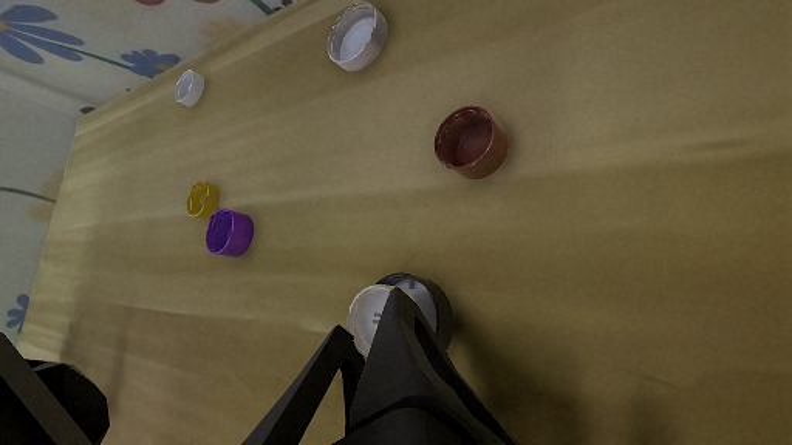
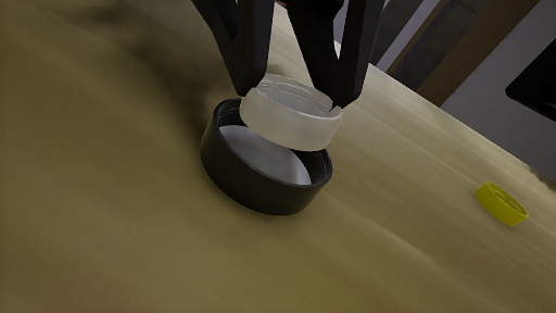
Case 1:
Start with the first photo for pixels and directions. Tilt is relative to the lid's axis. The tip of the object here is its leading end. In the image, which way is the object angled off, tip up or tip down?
Tip up
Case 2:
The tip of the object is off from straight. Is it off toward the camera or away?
away
